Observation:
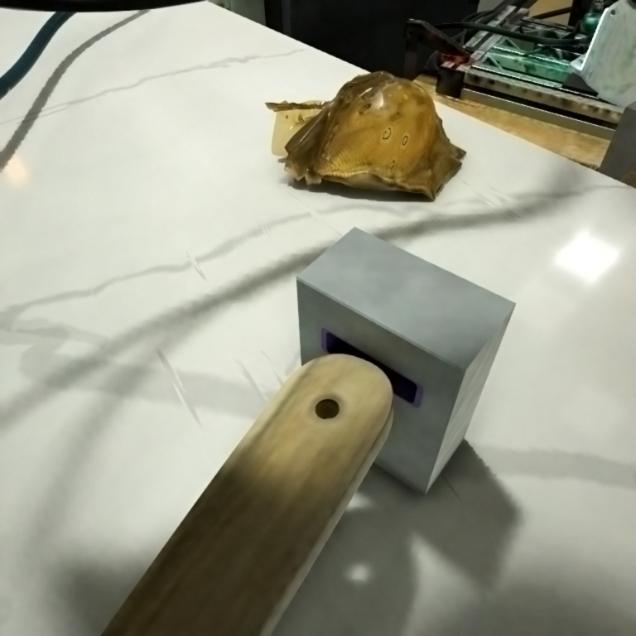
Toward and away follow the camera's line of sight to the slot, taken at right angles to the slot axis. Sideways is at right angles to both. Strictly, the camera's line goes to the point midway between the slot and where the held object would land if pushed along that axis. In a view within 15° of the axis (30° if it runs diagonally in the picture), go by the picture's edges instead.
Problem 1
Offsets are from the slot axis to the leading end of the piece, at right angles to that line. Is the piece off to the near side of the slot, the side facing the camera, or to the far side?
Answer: near
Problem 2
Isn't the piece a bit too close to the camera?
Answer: Yes
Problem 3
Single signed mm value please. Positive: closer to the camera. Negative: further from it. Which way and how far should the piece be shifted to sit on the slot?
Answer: -2.2
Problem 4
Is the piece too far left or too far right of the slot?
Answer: left
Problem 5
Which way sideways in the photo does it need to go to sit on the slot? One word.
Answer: right
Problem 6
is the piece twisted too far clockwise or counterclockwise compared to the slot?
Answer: counterclockwise
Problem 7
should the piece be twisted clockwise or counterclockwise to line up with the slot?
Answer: clockwise
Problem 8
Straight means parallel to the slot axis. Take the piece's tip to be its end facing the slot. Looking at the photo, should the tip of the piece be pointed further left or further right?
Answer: It should be pointed further right.
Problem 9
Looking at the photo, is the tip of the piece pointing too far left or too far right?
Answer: It's pointing too far left.
